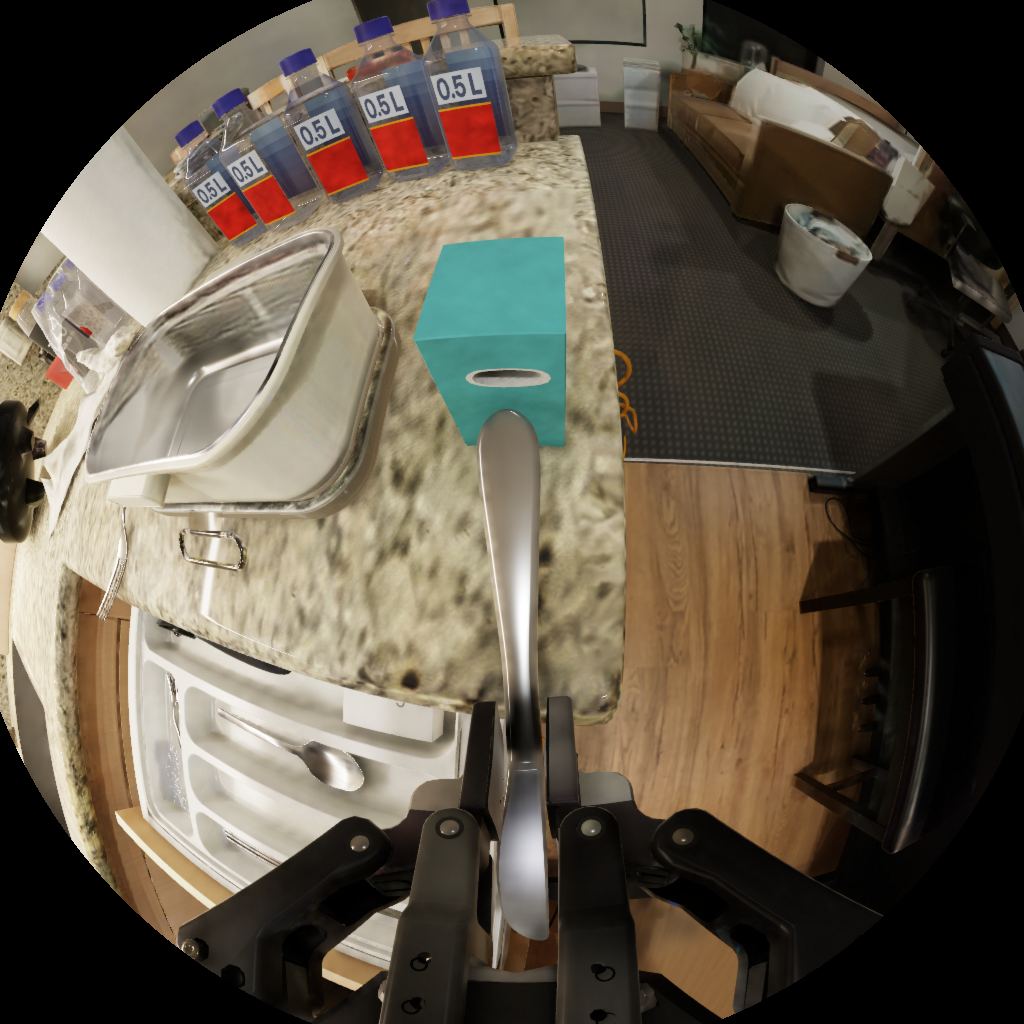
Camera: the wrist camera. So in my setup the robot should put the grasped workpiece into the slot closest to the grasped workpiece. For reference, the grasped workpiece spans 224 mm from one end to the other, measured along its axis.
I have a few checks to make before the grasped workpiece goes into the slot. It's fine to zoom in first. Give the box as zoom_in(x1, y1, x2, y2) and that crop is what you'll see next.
zoom_in(320, 300, 640, 620)
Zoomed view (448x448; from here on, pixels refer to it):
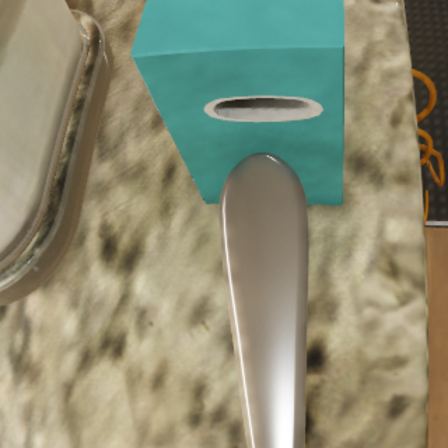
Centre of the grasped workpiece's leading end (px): (259, 153)
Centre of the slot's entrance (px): (262, 109)
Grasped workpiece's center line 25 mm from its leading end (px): (265, 263)
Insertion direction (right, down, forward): [0.07, -0.96, 0.28]
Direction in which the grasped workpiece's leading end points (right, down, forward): [-0.05, -0.99, 0.12]
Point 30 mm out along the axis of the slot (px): (250, 237)
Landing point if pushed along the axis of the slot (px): (261, 131)

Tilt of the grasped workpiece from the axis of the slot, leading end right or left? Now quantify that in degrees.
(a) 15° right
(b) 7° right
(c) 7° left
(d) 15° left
c

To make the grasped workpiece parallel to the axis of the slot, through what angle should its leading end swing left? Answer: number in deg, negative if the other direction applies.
-7

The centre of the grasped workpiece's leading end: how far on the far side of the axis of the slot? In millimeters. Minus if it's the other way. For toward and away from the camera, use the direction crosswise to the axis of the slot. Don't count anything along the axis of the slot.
9

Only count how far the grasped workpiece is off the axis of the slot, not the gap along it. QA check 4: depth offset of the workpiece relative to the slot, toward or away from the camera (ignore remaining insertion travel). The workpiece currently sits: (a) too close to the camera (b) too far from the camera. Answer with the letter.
b

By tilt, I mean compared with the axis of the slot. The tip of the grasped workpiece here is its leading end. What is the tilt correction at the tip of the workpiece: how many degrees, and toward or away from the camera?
9° away from the camera

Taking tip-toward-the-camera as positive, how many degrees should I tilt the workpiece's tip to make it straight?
-9 degrees
